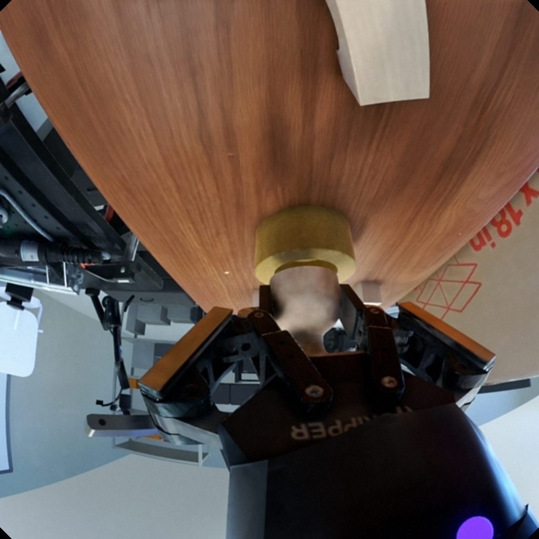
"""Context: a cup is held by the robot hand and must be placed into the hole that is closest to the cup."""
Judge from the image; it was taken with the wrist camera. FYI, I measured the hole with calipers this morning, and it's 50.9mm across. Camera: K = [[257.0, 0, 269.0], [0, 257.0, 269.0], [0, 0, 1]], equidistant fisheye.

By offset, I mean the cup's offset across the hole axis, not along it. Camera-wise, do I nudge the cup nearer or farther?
farther

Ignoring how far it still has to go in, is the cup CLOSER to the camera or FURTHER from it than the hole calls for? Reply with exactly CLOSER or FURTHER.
CLOSER

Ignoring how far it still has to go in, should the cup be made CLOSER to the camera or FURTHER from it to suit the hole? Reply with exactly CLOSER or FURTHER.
FURTHER

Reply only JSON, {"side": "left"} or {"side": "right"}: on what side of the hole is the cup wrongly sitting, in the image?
{"side": "left"}

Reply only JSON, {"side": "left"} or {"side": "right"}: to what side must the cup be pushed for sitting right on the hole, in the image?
{"side": "right"}

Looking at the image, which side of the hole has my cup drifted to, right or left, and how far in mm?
Left, 2 mm
